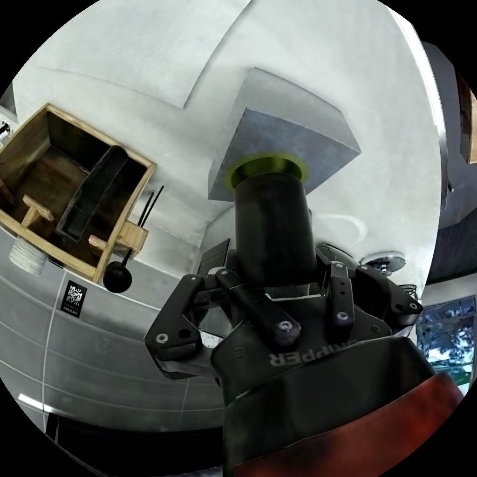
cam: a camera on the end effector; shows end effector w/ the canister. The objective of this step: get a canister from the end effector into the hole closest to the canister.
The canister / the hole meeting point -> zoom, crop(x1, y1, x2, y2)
crop(180, 100, 400, 320)
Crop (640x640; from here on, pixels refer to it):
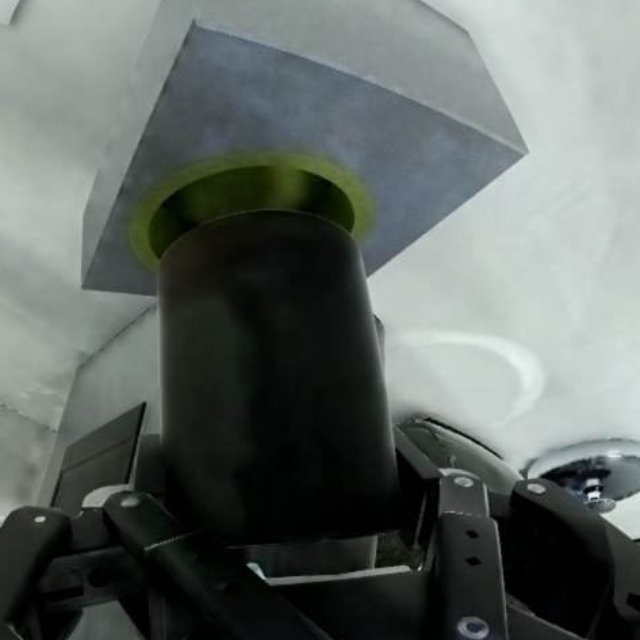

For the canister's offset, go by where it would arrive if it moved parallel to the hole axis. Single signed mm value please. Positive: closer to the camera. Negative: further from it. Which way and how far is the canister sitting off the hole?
-4.8

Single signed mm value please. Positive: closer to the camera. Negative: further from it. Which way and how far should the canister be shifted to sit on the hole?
4.8

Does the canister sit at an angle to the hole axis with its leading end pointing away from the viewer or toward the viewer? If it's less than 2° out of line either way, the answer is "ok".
ok

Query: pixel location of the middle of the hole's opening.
(251, 233)

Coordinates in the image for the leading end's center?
(258, 266)

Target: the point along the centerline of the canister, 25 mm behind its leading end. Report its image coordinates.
(267, 339)

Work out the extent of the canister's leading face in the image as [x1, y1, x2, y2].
[158, 205, 357, 310]

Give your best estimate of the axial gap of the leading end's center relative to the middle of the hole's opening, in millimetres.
9.4

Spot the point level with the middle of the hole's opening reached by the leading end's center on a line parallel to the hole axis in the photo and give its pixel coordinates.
(255, 240)

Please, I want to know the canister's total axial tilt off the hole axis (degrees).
1
